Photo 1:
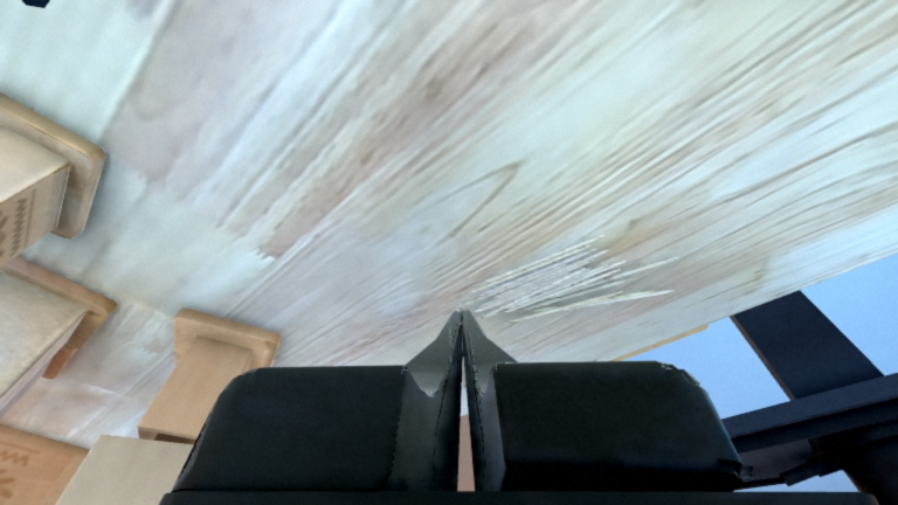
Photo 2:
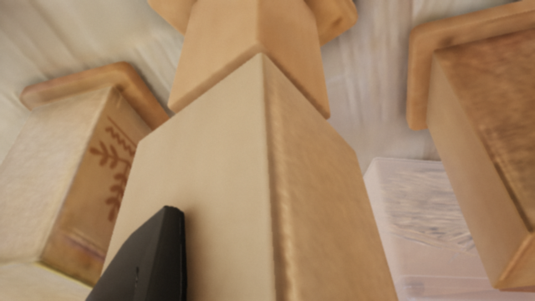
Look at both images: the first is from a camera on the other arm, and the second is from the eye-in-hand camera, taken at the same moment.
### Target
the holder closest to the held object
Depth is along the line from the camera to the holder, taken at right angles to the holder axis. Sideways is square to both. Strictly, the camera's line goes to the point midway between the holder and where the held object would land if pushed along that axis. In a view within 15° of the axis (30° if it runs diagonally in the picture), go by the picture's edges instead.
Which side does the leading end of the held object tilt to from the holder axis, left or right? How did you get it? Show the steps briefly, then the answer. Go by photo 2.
Leading end at (250, 147)
30 mm back along its center line: (252, 248)
If it were straight, that would be at (247, 252)
The difference has a component of 5.3 px right
At about 4.62 px/mm, that's 5.3 / 4.62 = 1.1 mm
Its back end leans asin(1.1 / 30) = 2° that way, so its leading end points left
Answer: Left

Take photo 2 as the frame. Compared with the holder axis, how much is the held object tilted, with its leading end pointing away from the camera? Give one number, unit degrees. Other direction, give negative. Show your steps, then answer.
If it were straight, the held object would be seen about 50° from end-on
It's seen about 47° from end-on
Its back end leans 50 - 47 = 3° towards the camera, so its leading end points away from the camera
Answer: 3

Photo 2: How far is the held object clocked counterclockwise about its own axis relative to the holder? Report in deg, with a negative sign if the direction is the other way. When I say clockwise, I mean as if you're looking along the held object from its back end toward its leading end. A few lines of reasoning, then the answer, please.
Across its leading end, its midline runs from (196, 179) to (316, 108)
Matched to the holder, that would run from (197, 180) to (316, 107)
So it's rolled about 1° clockwise
Answer: -1

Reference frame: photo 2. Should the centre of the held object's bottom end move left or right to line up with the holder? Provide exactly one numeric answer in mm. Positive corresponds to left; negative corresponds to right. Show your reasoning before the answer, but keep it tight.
Leading end at (250, 147), holder at (250, 112)
Gap along the axis ≈ 4.5 mm
Pushed straight on, it lands at (251, 135)
Its miss has a component of 1.6 px right
Scale that way ≈ 3.69 px/mm
Offset = 1.6 / 3.69 = 0.4 mm
Answer: 0.4

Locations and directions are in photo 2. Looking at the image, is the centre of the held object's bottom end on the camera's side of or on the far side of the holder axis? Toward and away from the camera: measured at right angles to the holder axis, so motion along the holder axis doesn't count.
Far side

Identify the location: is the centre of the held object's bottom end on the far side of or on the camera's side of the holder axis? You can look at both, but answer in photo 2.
Far side
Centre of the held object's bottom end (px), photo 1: (156, 456)
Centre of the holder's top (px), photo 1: (173, 444)
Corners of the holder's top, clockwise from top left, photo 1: (135, 425), (210, 438), (206, 460), (139, 449)
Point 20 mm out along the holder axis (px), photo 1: (148, 490)
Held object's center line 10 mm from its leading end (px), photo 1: (144, 479)
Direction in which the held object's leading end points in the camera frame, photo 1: [-0.06, -0.66, 0.75]
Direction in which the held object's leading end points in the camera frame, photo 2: [-0.05, -0.73, 0.68]
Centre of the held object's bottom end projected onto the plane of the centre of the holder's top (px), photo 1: (161, 446)
